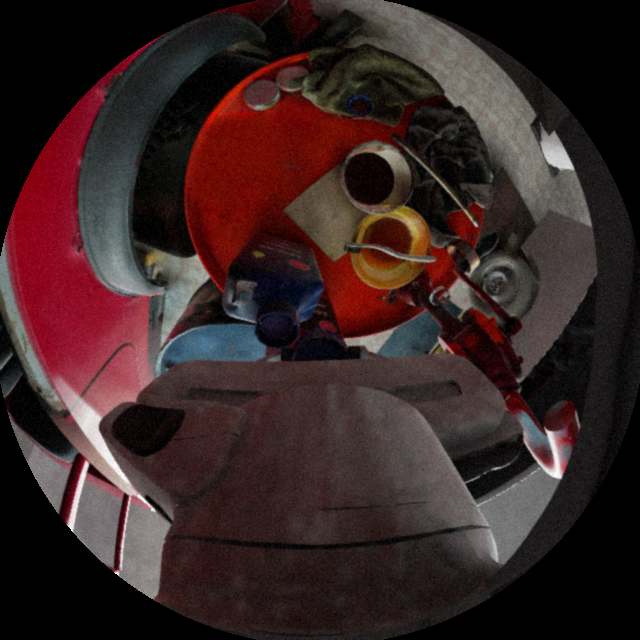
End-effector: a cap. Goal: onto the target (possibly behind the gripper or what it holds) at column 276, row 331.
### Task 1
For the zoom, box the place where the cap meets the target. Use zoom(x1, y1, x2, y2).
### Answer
zoom(200, 240, 410, 450)
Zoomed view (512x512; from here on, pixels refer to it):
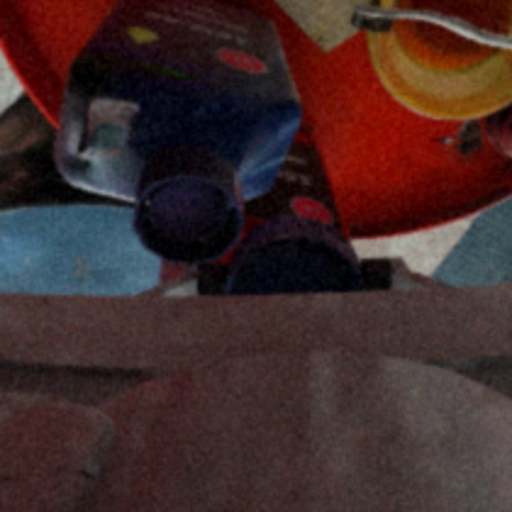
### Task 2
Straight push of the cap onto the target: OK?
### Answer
No. Swing the cap's rear end 6.0 deg right and 25.0 deg farther from the camera, pivoting on its leading end. Shift the cap 37.7 mm left and 13.0 mm closer to the camera. Then push it straight on.
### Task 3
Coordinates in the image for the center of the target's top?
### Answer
(187, 223)
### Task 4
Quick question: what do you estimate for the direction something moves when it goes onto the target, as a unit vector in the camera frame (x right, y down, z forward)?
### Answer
[-0.12, -0.56, 0.82]
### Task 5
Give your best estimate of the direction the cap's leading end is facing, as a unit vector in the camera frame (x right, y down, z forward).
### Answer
[-0.01, -0.16, 0.99]
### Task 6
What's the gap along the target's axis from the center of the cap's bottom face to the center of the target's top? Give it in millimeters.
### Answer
21.8 mm
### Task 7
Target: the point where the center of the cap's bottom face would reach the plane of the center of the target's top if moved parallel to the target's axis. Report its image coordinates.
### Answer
(287, 243)
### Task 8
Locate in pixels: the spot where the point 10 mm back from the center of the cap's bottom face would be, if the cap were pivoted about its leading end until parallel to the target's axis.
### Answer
(297, 301)
